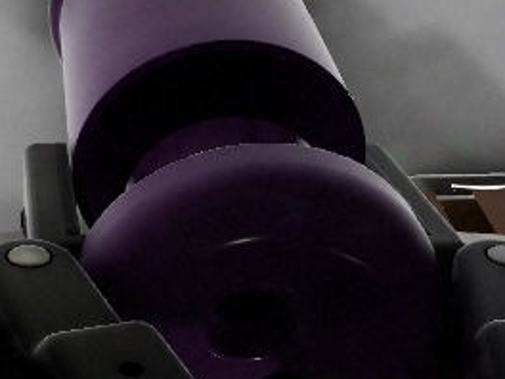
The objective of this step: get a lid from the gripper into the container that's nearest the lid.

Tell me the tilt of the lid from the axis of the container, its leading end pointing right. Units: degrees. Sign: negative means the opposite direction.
+1
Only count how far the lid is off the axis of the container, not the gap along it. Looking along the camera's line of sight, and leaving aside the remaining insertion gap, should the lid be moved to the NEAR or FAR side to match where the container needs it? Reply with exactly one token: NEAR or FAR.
NEAR
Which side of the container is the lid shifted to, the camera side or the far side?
The far side, 3 mm.
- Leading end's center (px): [225, 201]
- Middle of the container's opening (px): [218, 169]
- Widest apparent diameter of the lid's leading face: 205 px
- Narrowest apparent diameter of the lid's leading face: 159 px
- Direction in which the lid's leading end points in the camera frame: [-0.02, -0.53, 0.84]
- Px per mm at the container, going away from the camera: 5.6
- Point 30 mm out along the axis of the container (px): [257, 311]
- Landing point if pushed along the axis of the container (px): [220, 184]
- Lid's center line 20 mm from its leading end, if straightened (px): [250, 295]
